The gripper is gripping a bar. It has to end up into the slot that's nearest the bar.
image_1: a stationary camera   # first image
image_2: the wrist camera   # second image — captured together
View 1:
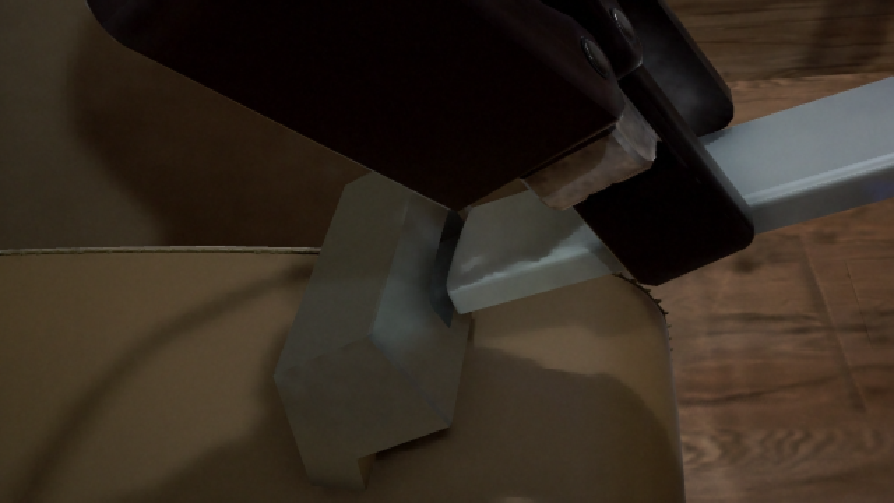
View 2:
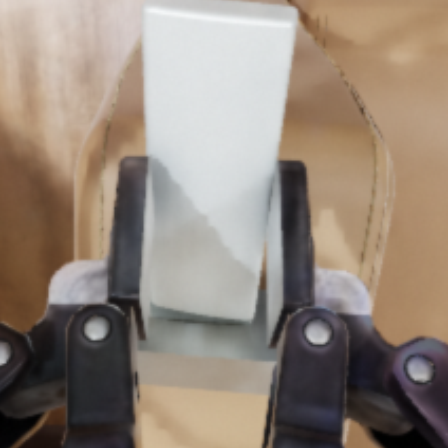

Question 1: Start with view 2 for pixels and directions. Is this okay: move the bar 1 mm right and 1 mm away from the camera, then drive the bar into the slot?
No. That move goes the wrong way. Tilt the bar's tail end 8 degrees towards the camera, pivoting on its leading end. Turn it 6 degrees counterclockwise, as seen from its tail end. Move the bar 1 mm left and 1 mm away from the camera. Then slide it straight in.
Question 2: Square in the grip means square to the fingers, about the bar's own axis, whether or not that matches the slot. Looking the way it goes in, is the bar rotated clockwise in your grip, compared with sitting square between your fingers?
Yes
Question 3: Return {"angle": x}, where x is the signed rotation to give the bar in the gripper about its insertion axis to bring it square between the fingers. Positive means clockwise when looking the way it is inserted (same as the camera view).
{"angle": -9}
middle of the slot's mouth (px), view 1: (449, 262)
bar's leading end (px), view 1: (462, 255)
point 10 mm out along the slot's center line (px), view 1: (491, 243)
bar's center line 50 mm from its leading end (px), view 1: (715, 181)
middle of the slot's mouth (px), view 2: (200, 311)
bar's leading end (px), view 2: (202, 307)
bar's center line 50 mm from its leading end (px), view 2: (210, 170)
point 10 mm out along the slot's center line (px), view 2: (200, 293)
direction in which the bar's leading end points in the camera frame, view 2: [-0.02, 0.68, 0.73]
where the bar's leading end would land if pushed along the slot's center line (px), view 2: (202, 313)
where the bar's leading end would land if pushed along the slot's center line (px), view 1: (447, 262)
